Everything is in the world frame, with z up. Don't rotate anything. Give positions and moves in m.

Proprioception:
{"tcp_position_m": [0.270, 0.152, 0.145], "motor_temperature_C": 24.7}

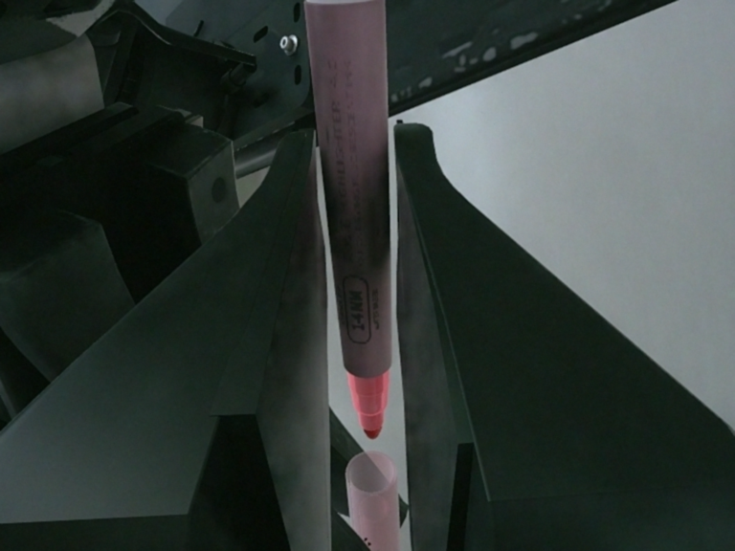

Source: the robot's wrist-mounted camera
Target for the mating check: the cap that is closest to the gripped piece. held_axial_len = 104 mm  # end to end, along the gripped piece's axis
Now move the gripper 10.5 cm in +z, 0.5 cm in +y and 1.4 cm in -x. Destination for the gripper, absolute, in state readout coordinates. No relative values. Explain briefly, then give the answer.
Now at [0.270, 0.152, 0.145]
Move by [-0.014, 0.005, 0.105]
x: 0.270 - 0.014 = 0.256
y: 0.152 + 0.005 = 0.157
z: 0.145 + 0.105 = 0.250
=> [0.256, 0.157, 0.250]
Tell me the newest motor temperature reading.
24.7 C
